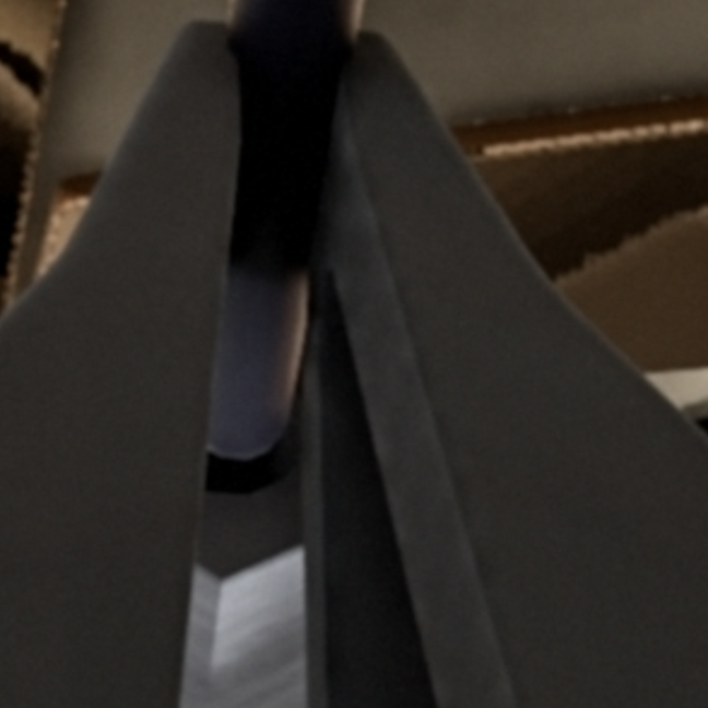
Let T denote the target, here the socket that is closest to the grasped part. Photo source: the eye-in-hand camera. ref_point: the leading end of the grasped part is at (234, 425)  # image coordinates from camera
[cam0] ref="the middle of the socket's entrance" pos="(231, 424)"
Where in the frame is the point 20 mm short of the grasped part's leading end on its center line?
(259, 253)
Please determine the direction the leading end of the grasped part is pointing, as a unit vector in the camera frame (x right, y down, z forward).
[-0.05, 0.60, 0.80]
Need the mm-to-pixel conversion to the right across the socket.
13.5
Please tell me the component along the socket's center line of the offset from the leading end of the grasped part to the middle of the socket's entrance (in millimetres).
4
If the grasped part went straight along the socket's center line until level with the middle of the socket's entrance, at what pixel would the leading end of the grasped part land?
(232, 447)
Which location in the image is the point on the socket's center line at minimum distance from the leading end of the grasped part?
(234, 402)
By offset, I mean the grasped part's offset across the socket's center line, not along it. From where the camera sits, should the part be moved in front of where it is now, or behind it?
behind
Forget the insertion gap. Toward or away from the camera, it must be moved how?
Away from the camera
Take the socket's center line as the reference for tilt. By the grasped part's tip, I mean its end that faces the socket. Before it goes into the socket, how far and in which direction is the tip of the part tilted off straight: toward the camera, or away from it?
8.0° toward the camera
